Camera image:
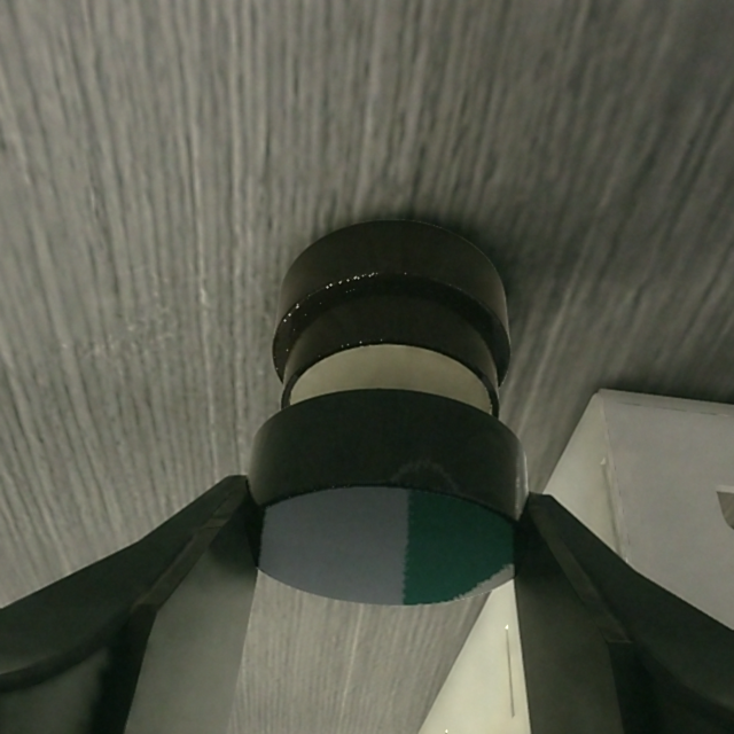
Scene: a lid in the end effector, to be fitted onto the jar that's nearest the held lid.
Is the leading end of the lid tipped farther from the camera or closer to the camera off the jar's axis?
Closer
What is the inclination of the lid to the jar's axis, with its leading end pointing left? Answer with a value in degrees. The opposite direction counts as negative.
-1
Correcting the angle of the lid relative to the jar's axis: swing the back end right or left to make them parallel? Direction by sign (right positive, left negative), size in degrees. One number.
+1
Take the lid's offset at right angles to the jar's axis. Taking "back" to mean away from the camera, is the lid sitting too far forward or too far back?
too far forward
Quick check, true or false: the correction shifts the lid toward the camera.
False
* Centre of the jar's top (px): [389, 415]
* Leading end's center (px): [387, 464]
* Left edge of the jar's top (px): [279, 412]
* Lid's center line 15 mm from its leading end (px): [383, 549]
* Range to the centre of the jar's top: 16.2 cm
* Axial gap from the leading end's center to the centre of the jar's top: 16 mm
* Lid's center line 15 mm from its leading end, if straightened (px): [385, 544]
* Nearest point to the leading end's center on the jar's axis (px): [388, 488]
